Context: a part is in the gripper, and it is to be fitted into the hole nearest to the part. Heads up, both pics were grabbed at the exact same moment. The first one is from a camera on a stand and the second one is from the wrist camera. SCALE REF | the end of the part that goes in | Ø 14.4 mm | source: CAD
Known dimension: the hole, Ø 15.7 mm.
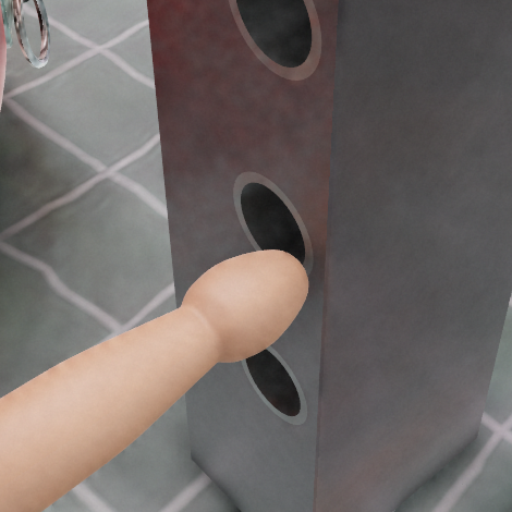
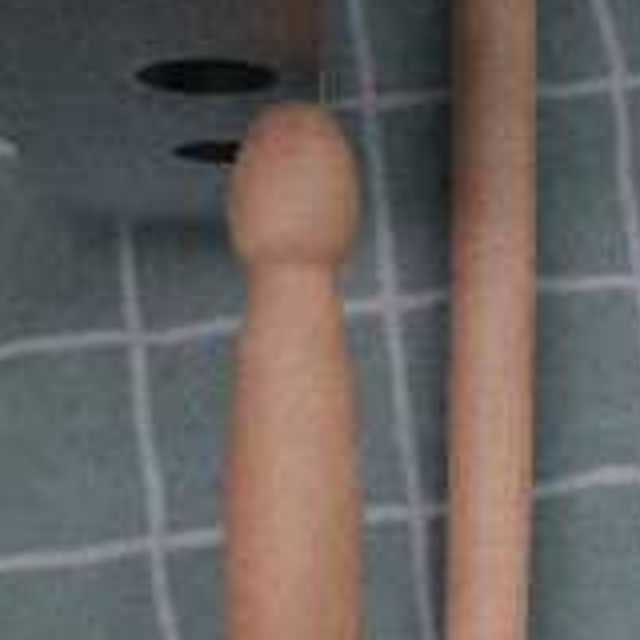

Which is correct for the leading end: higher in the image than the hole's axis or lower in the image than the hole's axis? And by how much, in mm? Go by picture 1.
Lower, 7.6 mm

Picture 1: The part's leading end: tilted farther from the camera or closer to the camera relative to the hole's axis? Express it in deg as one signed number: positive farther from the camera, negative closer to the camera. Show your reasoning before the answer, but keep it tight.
If it were straight, the part would be seen about 63° from end-on
It's seen about 63° from end-on
Its rear end leans 63 - 63 = 0°
Answer: 0

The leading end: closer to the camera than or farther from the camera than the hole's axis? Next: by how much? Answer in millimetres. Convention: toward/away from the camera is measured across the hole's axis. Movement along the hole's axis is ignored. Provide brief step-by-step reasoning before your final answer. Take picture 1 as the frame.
Picture 1: leading end at (298, 268), hole at (272, 226)
Picture 2: leading end at (294, 102), hole at (207, 77)
Let g be the gap along the axis, d the offset away from picture 1's camera, and s the offset downward in picture 1
s ≈ 7.6 mm
In picture 1 it looks -0.1 mm out along the axis: 0.89 g + 0.45 d - 0.01 s = -0.1
In picture 2 it looks 9.5 mm across the axis (right is positive): -0.51 d + 0.86 s = 9.5
Solving: g = 2.9 mm, d = -5.8 mm
Answer: Closer, 5.8 mm

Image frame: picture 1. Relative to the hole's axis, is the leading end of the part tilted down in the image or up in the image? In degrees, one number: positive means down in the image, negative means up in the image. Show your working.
Leading end at (298, 268)
30 mm back along its center line: (133, 378)
If it were straight, that would be at (130, 374)
The difference has a component of 4.6 px down in the image
At about 7.32 px/mm, that's 4.6 / 7.32 = 0.6 mm
Its rear end leans asin(0.6 / 30) = 1° that way, so its leading end points up in the image
Answer: -1
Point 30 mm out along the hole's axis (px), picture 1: (108, 324)
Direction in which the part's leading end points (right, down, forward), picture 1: [0.67, -0.46, 0.58]
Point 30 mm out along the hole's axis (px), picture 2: (199, 348)
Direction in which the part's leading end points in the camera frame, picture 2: [0.00, -0.99, -0.15]
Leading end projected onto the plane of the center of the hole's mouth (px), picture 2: (295, 77)
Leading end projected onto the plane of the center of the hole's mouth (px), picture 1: (312, 259)
